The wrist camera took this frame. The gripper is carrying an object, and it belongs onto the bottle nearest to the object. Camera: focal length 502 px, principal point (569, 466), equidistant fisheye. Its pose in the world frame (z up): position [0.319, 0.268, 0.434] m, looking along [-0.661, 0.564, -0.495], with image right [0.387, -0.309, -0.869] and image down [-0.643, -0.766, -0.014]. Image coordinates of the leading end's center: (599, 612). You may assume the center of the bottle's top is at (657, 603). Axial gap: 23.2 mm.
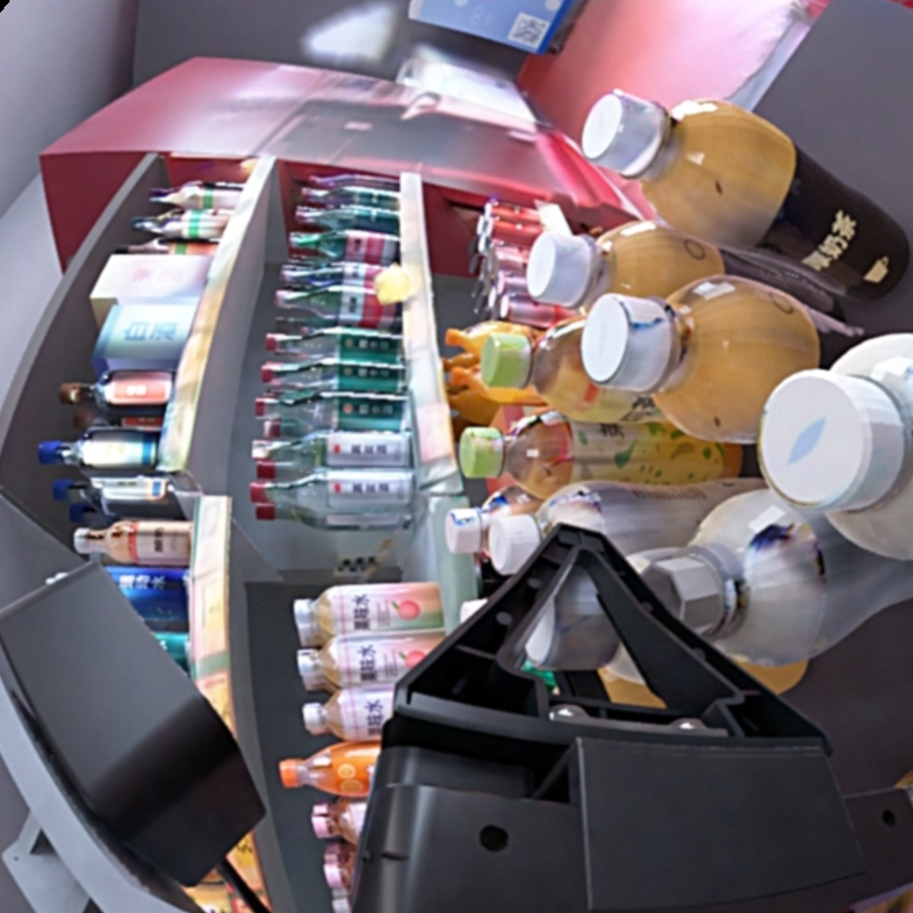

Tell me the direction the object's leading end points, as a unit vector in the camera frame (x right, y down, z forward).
[0.93, 0.12, 0.36]
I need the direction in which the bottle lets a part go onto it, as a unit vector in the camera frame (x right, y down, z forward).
[0.87, 0.01, 0.50]
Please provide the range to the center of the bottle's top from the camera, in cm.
15.5 cm
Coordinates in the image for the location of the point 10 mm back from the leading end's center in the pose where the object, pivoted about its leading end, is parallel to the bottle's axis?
(567, 617)
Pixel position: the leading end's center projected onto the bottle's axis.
(592, 614)
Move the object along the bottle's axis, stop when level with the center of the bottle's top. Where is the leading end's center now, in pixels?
(665, 601)
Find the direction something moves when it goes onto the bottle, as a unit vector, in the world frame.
[0.00, 0.00, -1.00]
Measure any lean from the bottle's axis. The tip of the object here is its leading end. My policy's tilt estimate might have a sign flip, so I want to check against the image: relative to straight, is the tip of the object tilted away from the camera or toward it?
The tip is tilted toward the camera.
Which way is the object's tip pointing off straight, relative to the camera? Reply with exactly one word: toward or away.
toward
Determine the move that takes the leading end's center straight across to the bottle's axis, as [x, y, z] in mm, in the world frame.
[-3.7, 1.2, 0.0]
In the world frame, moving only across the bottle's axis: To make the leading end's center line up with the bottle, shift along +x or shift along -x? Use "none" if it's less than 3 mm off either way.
-x
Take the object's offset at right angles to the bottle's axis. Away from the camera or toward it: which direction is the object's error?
Toward the camera.
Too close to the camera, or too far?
Too close.
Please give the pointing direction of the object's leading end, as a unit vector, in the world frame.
[0.05, -0.18, -0.98]
